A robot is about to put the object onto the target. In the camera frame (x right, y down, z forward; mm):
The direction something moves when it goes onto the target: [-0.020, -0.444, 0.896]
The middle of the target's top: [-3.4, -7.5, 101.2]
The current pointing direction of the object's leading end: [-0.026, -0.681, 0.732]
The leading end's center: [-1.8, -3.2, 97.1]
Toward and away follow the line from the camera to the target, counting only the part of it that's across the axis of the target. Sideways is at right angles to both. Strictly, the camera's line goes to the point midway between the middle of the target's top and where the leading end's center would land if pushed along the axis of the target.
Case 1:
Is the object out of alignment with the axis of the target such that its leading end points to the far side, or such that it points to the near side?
Near side

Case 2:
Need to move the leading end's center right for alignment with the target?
No

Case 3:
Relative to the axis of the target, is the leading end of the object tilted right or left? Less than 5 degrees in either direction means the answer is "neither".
neither

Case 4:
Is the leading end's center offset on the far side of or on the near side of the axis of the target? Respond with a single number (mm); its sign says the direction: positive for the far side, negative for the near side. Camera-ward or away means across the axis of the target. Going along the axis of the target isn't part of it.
+2.0
